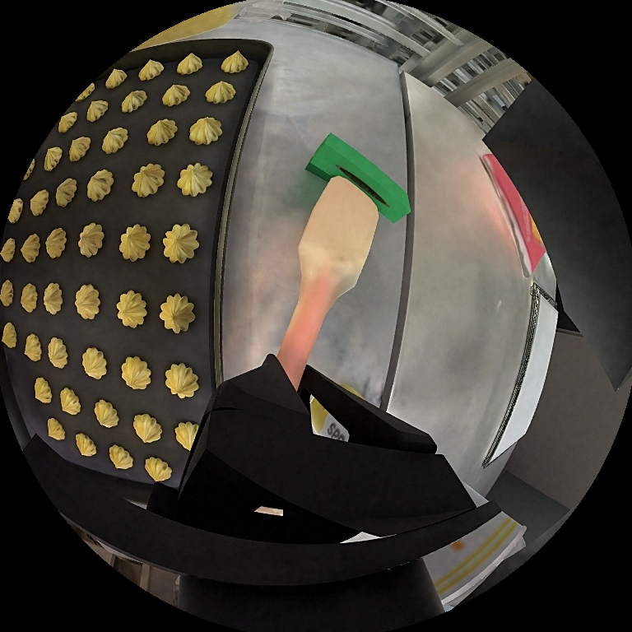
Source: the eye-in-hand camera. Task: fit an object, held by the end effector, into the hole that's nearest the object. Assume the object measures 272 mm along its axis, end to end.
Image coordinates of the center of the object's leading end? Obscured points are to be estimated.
(359, 189)
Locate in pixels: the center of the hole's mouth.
(364, 186)
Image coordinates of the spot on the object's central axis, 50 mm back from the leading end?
(343, 228)
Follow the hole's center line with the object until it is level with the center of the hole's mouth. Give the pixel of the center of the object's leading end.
(359, 187)
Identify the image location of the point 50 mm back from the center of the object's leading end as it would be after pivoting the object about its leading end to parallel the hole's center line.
(355, 225)
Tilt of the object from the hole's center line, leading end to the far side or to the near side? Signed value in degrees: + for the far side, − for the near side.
-5
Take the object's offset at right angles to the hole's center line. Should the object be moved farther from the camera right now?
No
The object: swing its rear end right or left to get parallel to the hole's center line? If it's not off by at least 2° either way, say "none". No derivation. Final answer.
right
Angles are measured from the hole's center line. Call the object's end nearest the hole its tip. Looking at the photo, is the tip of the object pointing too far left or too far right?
It's pointing too far right.
